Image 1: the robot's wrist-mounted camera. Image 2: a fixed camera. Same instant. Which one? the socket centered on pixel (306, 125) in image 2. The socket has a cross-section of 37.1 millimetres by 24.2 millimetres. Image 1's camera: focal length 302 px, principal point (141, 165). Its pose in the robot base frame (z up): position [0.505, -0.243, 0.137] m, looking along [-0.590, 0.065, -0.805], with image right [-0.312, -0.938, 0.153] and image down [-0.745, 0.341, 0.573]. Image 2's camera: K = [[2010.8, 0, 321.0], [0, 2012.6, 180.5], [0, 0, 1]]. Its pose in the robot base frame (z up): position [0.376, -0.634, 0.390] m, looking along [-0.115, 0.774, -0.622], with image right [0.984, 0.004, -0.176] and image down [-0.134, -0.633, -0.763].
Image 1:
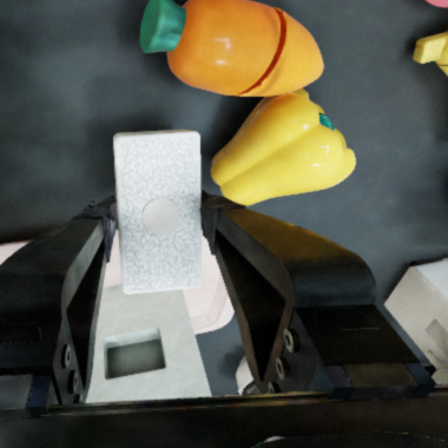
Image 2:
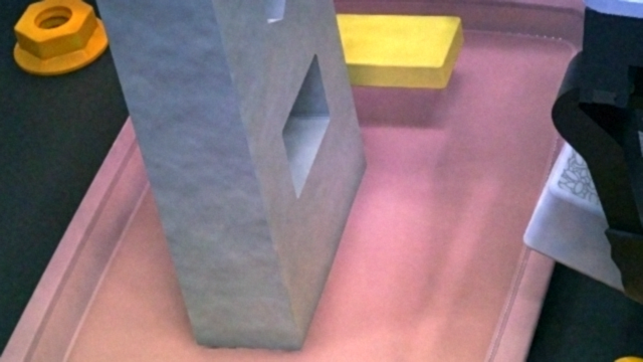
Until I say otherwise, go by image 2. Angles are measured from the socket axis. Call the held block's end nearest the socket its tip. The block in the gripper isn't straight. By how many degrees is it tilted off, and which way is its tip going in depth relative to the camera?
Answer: 14°, tip toward the camera
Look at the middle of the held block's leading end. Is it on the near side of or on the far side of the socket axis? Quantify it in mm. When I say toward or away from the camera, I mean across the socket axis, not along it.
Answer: 14.7 mm to the near side
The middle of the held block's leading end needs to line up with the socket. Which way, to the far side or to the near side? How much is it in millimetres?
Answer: 14.7 mm to the far side
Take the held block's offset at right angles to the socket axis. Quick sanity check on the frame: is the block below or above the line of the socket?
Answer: Below
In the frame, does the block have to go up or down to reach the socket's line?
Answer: It has to go up in the frame.
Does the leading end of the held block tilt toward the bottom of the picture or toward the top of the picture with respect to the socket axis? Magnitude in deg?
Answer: 23 degrees up
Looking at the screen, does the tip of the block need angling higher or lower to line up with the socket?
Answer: Lower
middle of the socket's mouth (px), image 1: (133, 352)
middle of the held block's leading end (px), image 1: (159, 279)
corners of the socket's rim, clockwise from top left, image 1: (103, 337), (159, 327), (167, 368), (104, 380)
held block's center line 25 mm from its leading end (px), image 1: (157, 230)
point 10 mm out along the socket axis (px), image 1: (132, 344)
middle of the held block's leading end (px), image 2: (550, 174)
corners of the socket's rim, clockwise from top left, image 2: (316, 51), (330, 118), (297, 201), (281, 132)
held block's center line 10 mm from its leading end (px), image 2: (585, 190)
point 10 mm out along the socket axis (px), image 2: (341, 126)
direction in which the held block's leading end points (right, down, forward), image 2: [-0.91, -0.41, 0.06]
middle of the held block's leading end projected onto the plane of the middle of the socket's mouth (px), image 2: (289, 167)
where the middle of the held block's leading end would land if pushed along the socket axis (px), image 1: (163, 346)
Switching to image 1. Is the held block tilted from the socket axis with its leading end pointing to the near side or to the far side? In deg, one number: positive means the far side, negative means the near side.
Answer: -26
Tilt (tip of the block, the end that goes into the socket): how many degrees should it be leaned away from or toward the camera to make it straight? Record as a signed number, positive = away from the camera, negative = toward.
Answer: 26°
